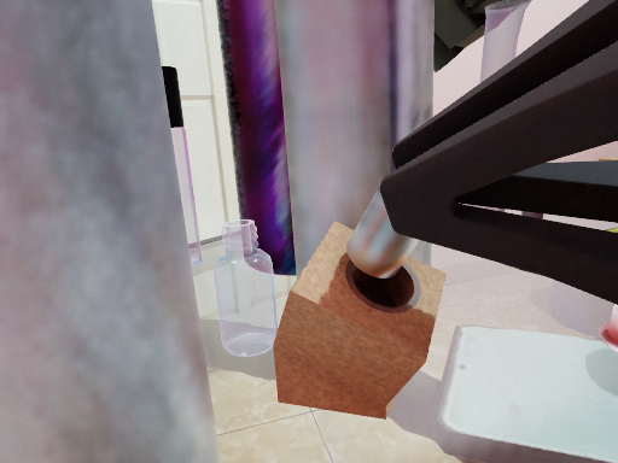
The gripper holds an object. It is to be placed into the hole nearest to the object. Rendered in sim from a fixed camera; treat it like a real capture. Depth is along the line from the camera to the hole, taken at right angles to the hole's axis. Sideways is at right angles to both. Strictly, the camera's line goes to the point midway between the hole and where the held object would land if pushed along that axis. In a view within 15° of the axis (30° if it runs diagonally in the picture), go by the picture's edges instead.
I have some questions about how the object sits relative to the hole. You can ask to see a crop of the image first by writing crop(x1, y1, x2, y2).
crop(300, 180, 470, 350)
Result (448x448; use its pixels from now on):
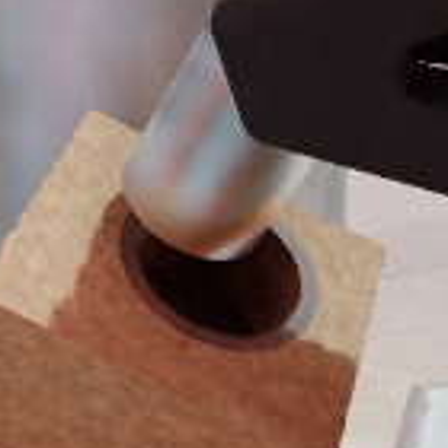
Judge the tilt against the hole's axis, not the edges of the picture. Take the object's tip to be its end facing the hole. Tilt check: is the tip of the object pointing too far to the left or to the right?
left
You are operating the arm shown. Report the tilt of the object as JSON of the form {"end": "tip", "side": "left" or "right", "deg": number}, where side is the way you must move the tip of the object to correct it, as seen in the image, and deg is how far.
{"end": "tip", "side": "right", "deg": 5}
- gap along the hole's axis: 3.2 mm
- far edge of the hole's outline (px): (245, 211)
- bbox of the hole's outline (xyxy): [136, 197, 301, 335]
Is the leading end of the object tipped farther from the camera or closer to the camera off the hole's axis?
closer
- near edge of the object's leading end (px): (167, 243)
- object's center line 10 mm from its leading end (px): (232, 137)
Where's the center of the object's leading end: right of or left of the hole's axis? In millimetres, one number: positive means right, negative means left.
-5.8
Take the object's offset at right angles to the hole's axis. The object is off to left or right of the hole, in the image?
Left
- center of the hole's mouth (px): (219, 262)
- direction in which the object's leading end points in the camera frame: [-0.33, 0.70, 0.63]
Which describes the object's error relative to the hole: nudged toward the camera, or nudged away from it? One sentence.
It's nudged away from the camera.
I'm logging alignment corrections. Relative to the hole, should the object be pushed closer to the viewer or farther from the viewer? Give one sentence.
It should be pushed closer to the viewer.
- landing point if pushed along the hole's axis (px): (181, 219)
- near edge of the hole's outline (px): (189, 321)
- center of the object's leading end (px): (191, 201)
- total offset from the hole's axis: 6.7 mm
